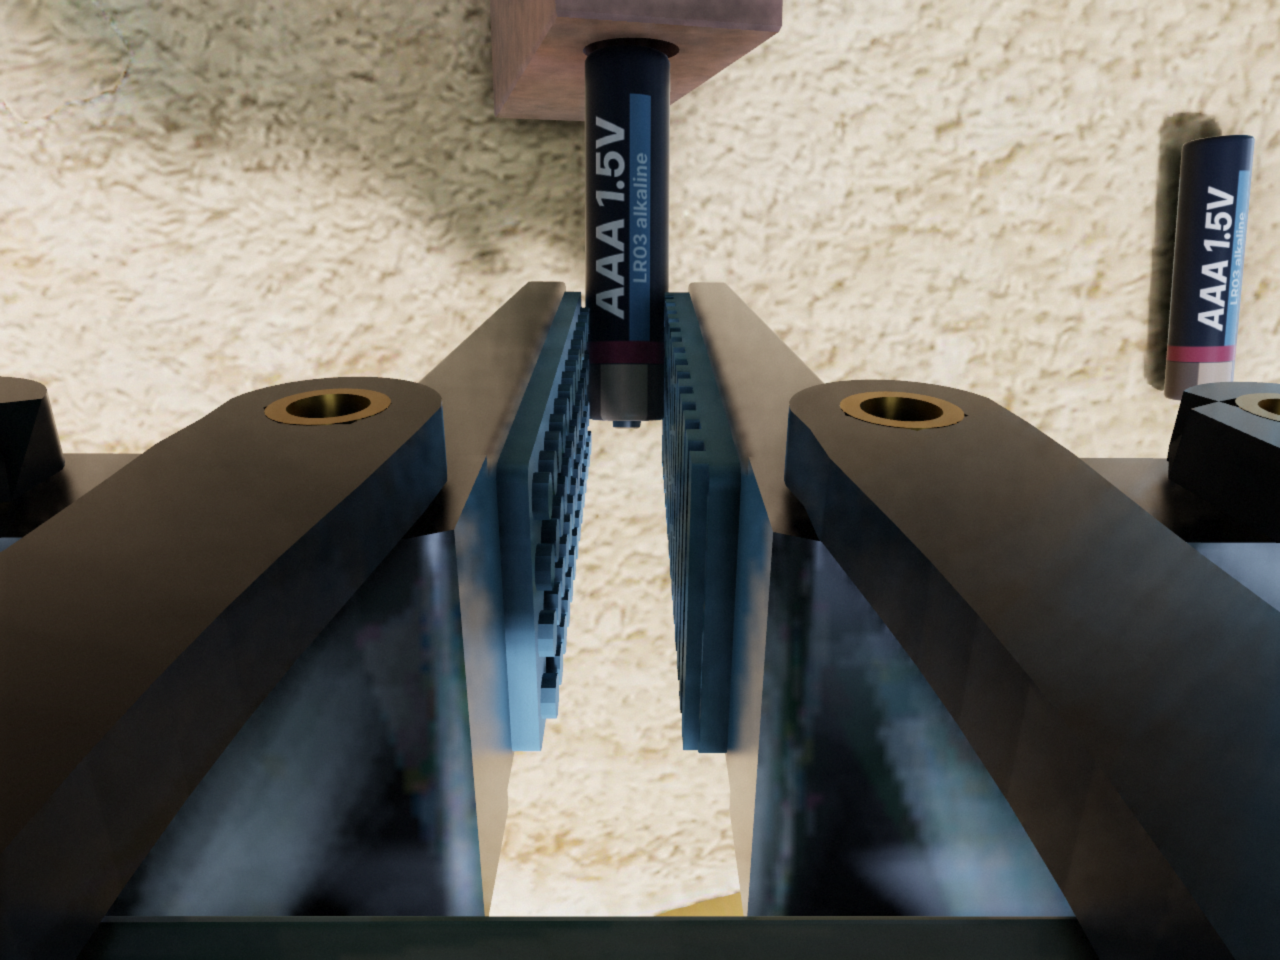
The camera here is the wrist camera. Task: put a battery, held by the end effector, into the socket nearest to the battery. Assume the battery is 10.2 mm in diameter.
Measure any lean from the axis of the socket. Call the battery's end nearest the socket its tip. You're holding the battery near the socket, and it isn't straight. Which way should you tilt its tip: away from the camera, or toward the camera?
toward
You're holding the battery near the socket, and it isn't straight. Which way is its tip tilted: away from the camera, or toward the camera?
away
